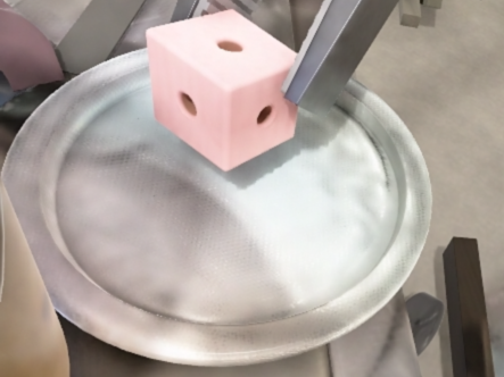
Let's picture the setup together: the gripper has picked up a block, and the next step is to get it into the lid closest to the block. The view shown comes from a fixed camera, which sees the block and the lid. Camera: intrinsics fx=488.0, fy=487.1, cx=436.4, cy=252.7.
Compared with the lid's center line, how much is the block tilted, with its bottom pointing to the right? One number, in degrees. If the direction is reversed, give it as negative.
-6

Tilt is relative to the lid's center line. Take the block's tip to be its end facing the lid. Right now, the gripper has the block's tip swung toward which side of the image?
Left

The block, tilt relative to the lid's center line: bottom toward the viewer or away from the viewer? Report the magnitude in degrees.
toward, 8°

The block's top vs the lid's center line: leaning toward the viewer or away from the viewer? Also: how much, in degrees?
away, 8°

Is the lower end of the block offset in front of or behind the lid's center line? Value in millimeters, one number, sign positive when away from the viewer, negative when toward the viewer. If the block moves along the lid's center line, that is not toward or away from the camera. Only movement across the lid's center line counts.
5.9

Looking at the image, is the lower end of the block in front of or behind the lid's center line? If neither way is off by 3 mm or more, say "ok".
behind

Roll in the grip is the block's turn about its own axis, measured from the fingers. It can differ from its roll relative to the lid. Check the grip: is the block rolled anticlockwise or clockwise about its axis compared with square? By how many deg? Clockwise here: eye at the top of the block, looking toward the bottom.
clockwise, 8°

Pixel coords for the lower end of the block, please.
(227, 129)

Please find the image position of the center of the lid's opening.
(243, 168)

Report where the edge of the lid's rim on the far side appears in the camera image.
(230, 55)

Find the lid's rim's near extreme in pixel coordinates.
(260, 322)

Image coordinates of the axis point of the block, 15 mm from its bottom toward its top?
(228, 89)

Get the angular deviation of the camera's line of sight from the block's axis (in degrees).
51°

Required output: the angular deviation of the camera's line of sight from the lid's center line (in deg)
39°

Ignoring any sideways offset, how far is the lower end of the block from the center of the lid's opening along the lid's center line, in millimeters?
12.6 mm

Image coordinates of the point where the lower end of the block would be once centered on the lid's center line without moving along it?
(241, 143)

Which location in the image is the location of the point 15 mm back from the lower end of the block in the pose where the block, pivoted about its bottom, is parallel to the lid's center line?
(223, 93)

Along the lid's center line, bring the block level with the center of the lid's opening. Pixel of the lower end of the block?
(230, 155)

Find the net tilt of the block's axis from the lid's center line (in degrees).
10°
